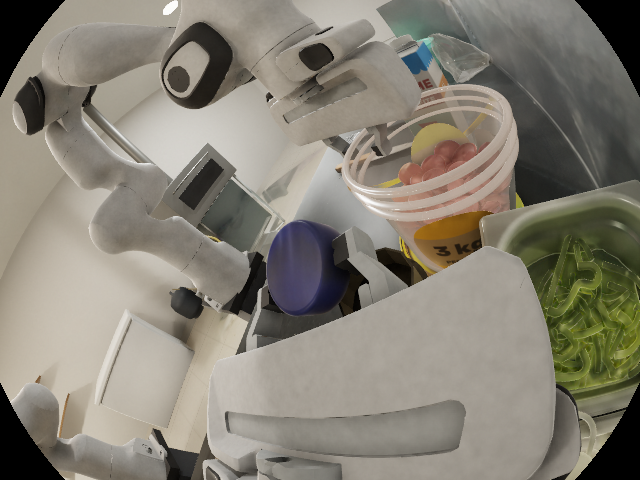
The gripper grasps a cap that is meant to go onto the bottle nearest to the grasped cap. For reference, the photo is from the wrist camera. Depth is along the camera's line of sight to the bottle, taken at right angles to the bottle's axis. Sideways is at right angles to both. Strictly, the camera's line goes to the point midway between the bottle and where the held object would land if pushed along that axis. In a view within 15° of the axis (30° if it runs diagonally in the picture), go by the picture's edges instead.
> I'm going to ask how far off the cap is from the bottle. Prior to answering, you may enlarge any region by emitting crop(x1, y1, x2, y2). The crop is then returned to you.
crop(230, 170, 460, 400)
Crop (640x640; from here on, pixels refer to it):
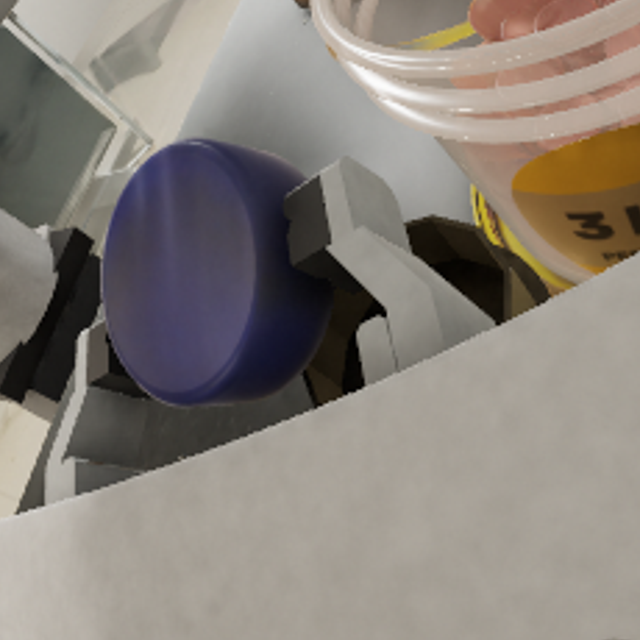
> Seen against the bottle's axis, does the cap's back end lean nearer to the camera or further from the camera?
nearer
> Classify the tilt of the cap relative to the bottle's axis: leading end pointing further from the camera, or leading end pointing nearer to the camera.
further
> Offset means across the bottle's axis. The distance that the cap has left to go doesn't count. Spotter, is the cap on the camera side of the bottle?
No
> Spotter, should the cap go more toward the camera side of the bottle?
Yes
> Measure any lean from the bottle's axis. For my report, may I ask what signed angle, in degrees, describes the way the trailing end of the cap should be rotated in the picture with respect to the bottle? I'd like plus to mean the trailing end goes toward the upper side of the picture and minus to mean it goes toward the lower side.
+24°
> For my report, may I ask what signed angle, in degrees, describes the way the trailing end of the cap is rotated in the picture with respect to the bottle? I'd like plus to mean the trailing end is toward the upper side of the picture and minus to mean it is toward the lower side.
-24°
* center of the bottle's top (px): [398, 317]
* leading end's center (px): [239, 275]
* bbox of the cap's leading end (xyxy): [163, 150, 339, 401]
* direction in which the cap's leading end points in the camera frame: [0.71, 0.13, 0.69]
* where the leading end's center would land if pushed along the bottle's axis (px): [279, 308]
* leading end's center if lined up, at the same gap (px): [360, 281]
